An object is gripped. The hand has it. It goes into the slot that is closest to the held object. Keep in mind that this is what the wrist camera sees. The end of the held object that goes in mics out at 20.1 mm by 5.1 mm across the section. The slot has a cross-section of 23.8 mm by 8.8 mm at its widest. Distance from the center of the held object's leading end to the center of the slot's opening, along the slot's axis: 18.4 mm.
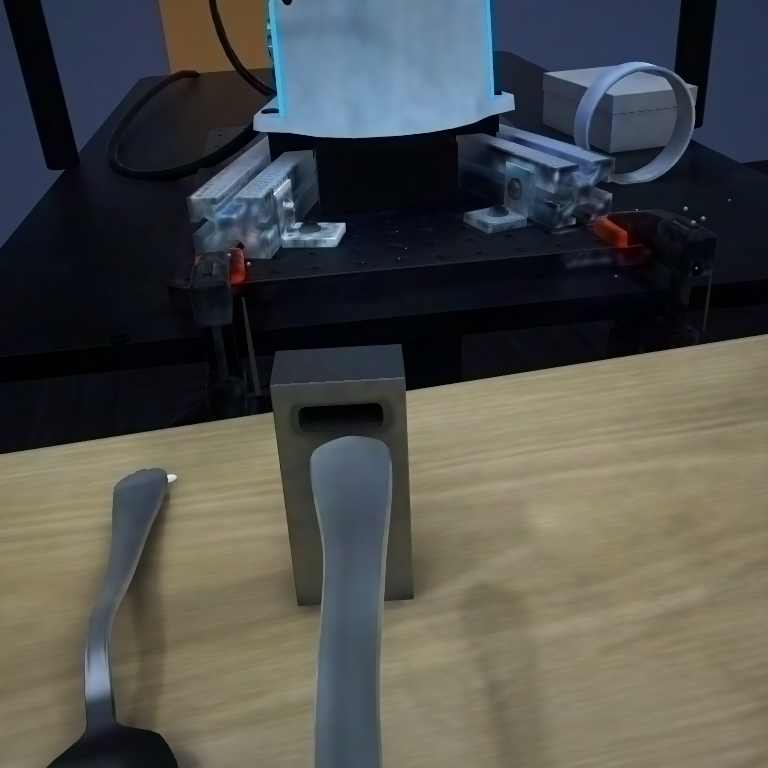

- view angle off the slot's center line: 31°
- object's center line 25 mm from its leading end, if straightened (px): (350, 498)
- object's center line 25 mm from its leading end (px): (351, 497)
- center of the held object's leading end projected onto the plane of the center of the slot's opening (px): (350, 405)
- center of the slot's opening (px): (341, 418)

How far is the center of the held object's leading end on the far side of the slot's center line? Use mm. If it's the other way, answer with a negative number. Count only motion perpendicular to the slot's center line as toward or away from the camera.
-4.3

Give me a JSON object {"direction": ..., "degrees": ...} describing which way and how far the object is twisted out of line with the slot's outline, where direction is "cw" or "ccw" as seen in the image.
{"direction": "ccw", "degrees": 2}

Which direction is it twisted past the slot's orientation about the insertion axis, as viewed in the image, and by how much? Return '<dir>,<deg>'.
counterclockwise,2

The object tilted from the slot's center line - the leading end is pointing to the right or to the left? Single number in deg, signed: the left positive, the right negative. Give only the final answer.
1

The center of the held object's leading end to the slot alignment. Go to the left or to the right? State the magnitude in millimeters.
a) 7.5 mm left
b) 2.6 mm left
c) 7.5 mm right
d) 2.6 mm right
b

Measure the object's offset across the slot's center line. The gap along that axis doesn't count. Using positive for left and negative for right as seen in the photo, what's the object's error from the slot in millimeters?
-2.6 mm
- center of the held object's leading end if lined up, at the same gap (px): (340, 454)
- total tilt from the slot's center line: 1°
